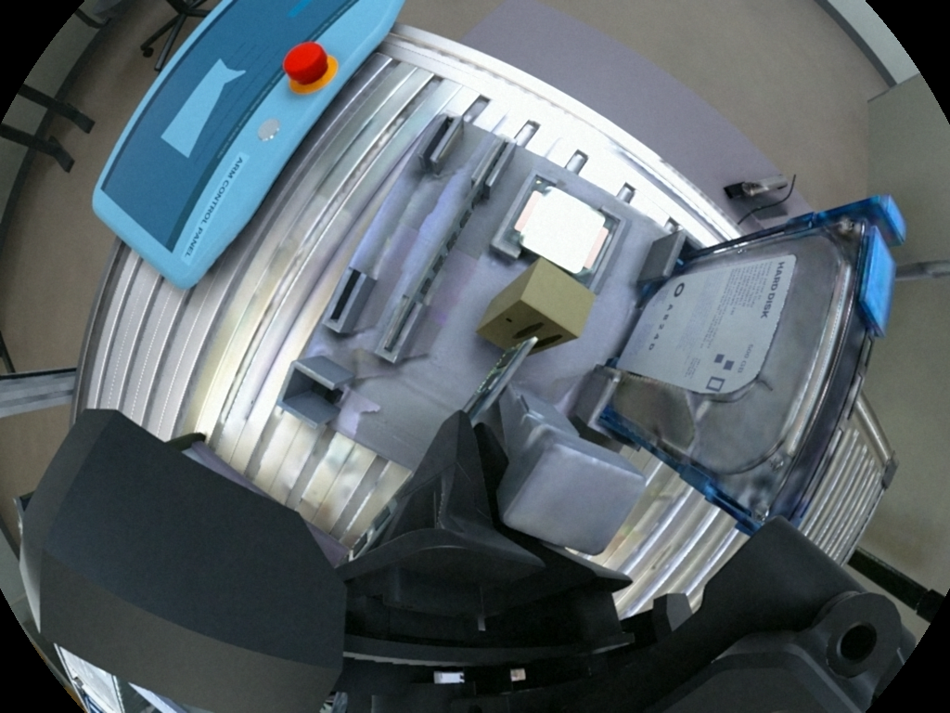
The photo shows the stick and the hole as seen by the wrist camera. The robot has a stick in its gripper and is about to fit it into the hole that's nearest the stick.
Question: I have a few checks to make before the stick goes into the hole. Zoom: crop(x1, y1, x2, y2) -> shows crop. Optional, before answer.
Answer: crop(310, 270, 630, 590)
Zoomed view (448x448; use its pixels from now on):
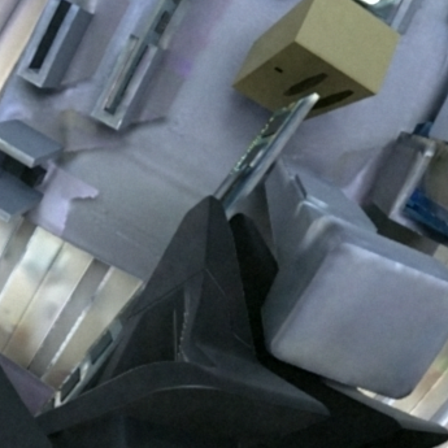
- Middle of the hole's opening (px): [304, 85]
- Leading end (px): [295, 104]
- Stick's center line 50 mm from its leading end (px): [199, 230]
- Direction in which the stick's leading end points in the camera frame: [0.60, -0.74, 0.31]
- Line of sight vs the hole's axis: 66.9°
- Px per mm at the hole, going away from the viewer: 1.2
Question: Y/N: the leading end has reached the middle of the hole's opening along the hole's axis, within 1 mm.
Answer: No
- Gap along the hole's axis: 0.0069 m
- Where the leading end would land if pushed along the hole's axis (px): [303, 86]
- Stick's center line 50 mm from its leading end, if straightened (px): [226, 247]
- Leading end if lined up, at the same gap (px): [295, 103]
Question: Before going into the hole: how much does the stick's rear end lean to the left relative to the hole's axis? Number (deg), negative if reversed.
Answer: 10.8
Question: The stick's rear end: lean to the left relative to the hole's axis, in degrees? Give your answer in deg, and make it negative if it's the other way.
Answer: 10.8
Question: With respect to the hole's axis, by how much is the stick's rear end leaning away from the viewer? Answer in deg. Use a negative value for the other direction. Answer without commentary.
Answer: -3.3
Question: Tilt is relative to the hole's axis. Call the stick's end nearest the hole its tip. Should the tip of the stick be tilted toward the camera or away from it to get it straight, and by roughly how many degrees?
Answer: Toward the camera, 3.3°
